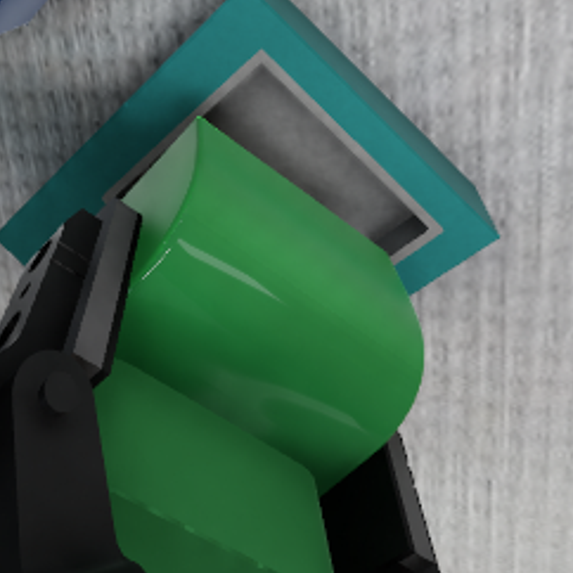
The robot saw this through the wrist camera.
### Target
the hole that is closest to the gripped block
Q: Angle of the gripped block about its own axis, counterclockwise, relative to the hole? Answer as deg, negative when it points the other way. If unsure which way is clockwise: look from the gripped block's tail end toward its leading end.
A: 3.5
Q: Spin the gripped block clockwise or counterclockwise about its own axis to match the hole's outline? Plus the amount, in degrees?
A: 3.5° clockwise
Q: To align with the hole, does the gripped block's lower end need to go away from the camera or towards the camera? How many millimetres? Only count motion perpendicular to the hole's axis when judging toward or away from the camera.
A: 6.6 mm towards
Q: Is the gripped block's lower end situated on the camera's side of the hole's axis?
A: no
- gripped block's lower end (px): [215, 273]
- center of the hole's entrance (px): [261, 213]
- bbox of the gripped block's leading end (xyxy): [39, 113, 390, 404]
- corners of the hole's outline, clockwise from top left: [111, 199], [261, 60], [430, 229], [261, 345]
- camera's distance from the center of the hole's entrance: 16.3 cm
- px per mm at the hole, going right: 3.5
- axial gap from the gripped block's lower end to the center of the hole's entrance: 22.0 mm
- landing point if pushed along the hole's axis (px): [230, 224]
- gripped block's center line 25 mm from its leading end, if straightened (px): [191, 350]
